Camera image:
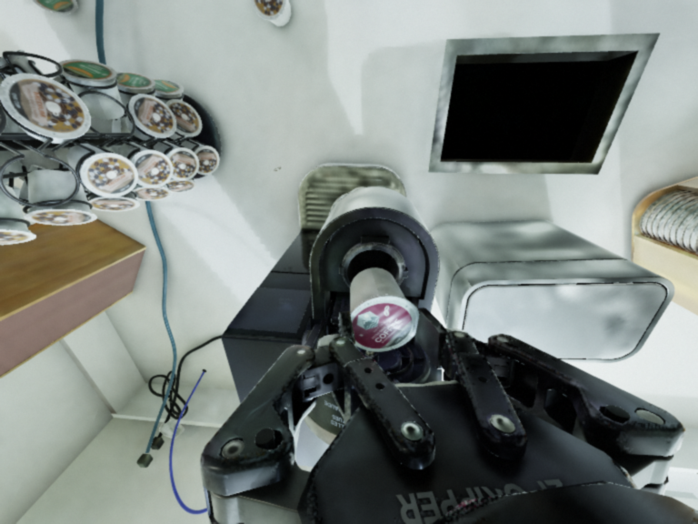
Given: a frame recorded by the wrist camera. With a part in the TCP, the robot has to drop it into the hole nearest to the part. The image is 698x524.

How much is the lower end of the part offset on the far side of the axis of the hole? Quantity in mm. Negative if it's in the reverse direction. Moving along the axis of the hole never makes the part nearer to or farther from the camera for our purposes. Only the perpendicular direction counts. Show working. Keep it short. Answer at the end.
Leading end at x=372, y=286, hole at x=373, y=273
Gap along the axis ≈ 22.7 mm
Pushed straight in, it lands at x=372, y=272
Its miss has a component of 0.1 px to the near side
Scale that way ≈ 0.97 px/mm
Offset = 0.1 / 0.97 = 0.1 mm
Answer: -0.1

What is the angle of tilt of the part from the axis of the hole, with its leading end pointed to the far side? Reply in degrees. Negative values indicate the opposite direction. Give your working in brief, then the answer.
If it were straight, the part would be seen about 33° from end-on
It's seen about 37° from end-on
Its back end leans 37 - 33 = 4° to the far side, so its leading end points to the near side
Answer: -4
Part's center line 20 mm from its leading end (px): x=376, y=302
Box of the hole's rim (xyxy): [348, 249, 398, 293]
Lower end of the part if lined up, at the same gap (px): x=372, y=286
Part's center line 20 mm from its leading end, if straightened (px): x=372, y=301
